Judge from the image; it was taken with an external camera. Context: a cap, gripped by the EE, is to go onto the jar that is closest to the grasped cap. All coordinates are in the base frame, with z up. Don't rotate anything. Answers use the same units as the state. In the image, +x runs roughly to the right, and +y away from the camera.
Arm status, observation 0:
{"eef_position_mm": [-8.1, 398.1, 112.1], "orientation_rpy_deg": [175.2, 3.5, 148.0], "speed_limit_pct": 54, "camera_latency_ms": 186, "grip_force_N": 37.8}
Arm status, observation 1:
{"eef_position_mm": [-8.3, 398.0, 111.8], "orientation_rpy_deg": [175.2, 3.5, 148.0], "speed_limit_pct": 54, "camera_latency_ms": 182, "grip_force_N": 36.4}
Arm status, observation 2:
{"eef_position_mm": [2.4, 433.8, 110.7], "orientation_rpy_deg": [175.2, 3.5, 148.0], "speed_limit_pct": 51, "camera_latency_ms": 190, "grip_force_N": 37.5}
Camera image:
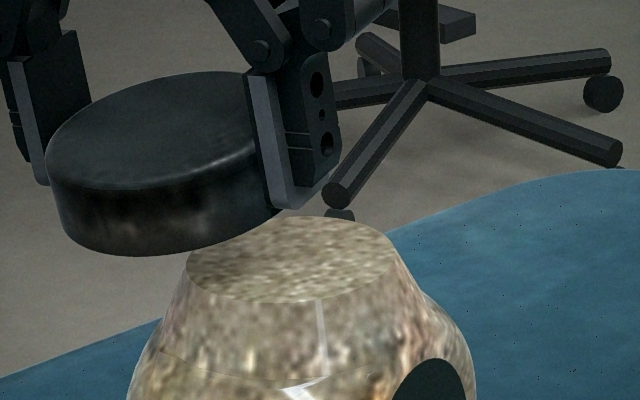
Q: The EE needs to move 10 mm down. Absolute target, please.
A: [2.4, 433.8, 100.7]

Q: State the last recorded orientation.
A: [175.2, 3.5, 148.0]

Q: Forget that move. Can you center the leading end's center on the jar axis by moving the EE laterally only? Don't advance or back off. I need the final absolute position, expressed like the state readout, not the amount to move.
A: [28.5, 422.0, 110.7]

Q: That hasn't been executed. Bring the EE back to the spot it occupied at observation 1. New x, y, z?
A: [-8.3, 398.0, 111.8]
